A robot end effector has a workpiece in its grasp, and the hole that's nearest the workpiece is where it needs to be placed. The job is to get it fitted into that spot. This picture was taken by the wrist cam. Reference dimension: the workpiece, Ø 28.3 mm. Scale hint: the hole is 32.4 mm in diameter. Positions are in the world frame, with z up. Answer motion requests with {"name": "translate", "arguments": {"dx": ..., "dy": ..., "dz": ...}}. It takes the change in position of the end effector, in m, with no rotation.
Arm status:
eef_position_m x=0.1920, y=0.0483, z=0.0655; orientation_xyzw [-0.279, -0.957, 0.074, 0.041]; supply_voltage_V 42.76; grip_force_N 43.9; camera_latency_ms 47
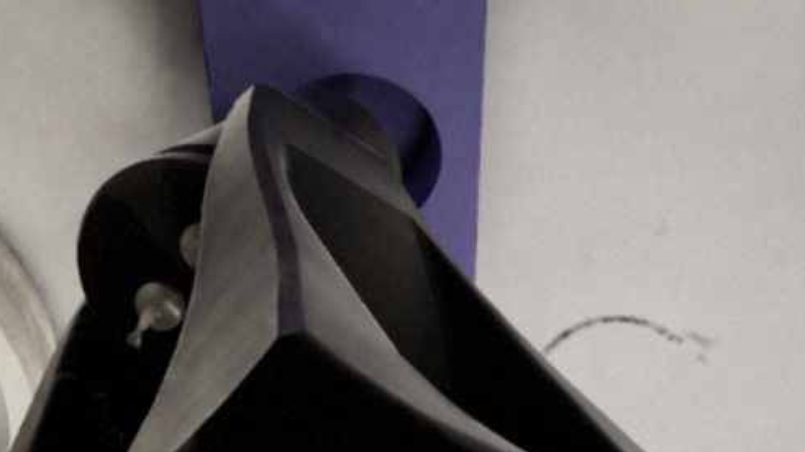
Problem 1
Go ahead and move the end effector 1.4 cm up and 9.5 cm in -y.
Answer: {"name": "translate", "arguments": {"dx": 0.0000, "dy": -0.0950, "dz": 0.0140}}

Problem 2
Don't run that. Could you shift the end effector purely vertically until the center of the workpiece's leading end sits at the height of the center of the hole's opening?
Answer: {"name": "translate", "arguments": {"dx": 0.0000, "dy": 0.0000, "dz": -0.0101}}
